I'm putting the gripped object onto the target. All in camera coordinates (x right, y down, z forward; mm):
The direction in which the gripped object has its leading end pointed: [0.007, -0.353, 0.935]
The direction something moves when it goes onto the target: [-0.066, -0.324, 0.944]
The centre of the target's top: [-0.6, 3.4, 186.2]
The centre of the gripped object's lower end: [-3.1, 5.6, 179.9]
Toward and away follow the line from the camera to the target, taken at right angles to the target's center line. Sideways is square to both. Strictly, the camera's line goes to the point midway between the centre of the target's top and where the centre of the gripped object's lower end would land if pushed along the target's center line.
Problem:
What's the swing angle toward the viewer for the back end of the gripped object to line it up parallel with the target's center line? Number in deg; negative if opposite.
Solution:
1.1
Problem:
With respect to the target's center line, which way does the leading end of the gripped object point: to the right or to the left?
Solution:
Right
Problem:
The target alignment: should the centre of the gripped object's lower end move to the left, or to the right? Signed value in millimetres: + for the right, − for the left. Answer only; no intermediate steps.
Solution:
3
